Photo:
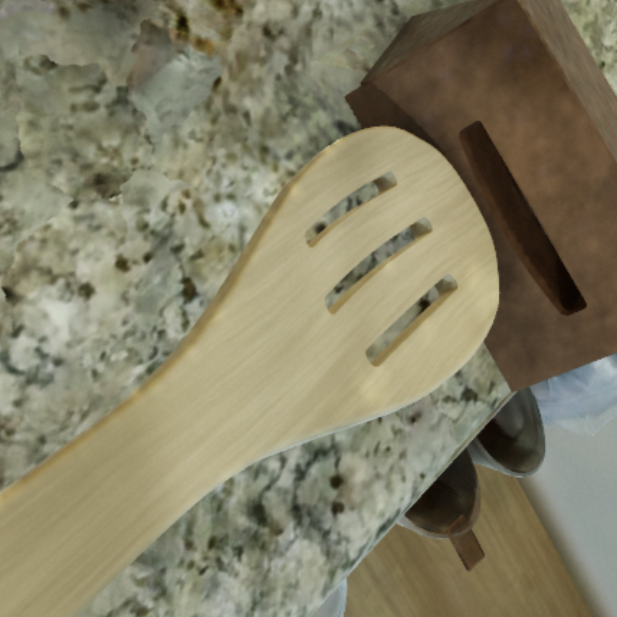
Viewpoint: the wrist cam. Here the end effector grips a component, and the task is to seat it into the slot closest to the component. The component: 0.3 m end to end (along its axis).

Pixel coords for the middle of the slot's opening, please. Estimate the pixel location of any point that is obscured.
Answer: (517, 220)

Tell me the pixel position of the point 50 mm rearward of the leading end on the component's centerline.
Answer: (377, 272)

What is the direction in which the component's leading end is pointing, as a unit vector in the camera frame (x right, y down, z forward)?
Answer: [0.46, -0.21, 0.86]

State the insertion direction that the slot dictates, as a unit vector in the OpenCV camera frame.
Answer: [0.43, -0.17, 0.89]

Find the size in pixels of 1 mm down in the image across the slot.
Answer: 3.6

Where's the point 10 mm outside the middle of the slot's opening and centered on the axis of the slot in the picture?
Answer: (505, 232)

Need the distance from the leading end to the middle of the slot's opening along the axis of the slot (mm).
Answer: 1.1 mm

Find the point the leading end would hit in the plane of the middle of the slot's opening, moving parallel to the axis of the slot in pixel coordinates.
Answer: (465, 196)

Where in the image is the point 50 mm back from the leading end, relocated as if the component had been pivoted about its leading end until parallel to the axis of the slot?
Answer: (384, 263)

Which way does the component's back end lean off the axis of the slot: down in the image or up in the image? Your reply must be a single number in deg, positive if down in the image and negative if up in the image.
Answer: 3

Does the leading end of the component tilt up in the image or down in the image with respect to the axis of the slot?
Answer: up

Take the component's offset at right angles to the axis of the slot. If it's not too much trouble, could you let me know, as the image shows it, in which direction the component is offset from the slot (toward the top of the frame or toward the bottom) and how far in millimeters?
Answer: Toward the top of the frame, 4.5 mm

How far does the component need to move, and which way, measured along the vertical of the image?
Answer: 4.5 mm toward the bottom

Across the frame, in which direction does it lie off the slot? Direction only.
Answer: left

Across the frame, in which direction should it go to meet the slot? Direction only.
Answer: right

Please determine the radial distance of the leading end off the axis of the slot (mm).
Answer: 15.2 mm
